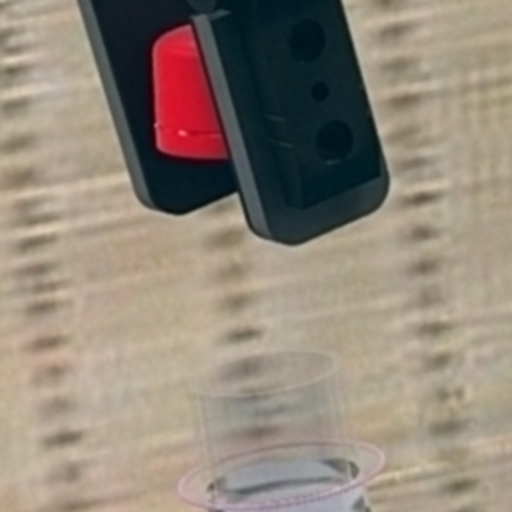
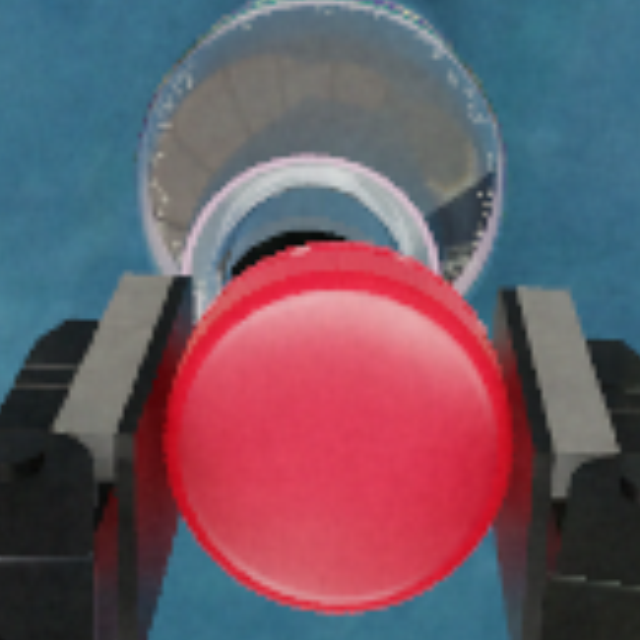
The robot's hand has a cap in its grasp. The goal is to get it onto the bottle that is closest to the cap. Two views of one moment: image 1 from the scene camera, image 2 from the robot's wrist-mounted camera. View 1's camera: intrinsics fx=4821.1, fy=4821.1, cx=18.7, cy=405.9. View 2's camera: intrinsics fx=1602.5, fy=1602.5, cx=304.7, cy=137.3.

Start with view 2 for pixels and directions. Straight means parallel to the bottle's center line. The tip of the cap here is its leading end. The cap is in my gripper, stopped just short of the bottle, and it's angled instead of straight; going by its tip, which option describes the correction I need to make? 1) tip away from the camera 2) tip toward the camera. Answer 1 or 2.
2

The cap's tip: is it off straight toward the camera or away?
Away, by 6°.

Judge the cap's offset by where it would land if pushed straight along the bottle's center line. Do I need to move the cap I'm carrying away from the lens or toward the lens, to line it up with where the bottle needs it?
I need to move it away from the lens.

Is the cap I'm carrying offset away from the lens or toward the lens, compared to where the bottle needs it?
It's offset toward the lens.

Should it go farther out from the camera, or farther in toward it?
Farther out from the camera, 2.9 mm.

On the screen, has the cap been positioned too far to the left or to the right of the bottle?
It has been positioned too far to the right.

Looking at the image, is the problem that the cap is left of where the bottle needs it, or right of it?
It's right of it.

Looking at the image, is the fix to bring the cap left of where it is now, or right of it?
The fix is to bring it left.
